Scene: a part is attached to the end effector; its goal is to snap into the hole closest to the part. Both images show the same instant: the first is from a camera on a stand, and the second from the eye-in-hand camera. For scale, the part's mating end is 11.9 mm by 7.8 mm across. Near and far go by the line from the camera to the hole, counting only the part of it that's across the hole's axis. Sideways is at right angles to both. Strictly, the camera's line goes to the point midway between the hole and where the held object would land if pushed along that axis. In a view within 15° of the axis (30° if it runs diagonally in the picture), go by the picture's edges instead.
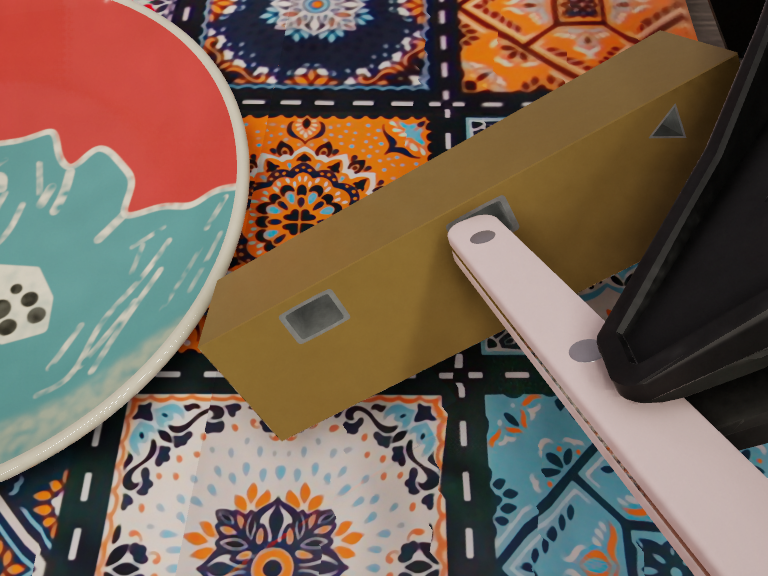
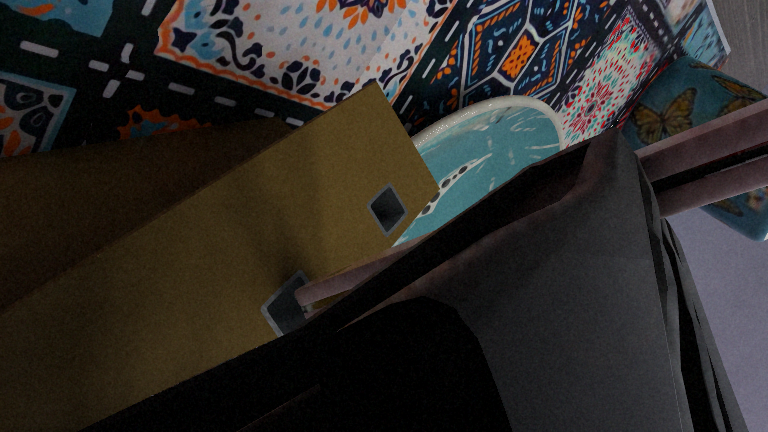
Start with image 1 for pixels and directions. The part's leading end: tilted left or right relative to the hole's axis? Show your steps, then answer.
Leading end at (469, 232)
50 mm back along its center line: (570, 347)
If it were straight, that would be at (532, 358)
The difference has a component of 39.7 px right
At about 6.23 px/mm, that's 39.7 / 6.23 = 6.4 mm
Its tail end leans asin(6.4 / 50) = 7° that way, so its leading end points left
=> Left
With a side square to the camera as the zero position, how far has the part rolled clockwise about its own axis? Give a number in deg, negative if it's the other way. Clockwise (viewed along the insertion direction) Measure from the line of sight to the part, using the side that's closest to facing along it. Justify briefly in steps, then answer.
Across its leading end, its midline runs from (451, 239) to (486, 225)
Square to the camera, that would run from (454, 245) to (483, 220)
So it's rolled about 23° clockwise
=> 23
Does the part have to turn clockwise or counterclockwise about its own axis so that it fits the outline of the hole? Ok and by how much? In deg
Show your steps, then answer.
Across its leading end, its midline runs from (451, 239) to (486, 225)
Matched to the hole, that would run from (453, 242) to (485, 222)
So it's rolled about 12° clockwise
=> Counterclockwise, 12°
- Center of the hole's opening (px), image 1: (482, 226)
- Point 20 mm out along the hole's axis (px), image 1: (504, 265)
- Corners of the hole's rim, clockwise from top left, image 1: (451, 225), (499, 199), (514, 228), (466, 253)
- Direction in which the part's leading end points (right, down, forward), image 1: [-0.22, -0.45, 0.87]
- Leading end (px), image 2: (312, 301)
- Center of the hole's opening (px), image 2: (294, 308)
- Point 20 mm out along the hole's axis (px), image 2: (369, 280)
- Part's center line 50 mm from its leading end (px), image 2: (515, 229)
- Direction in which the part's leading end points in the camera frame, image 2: [-0.68, 0.31, 0.67]
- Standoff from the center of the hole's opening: 1.8 mm
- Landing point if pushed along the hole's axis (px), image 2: (306, 303)
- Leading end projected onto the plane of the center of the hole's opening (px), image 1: (467, 229)
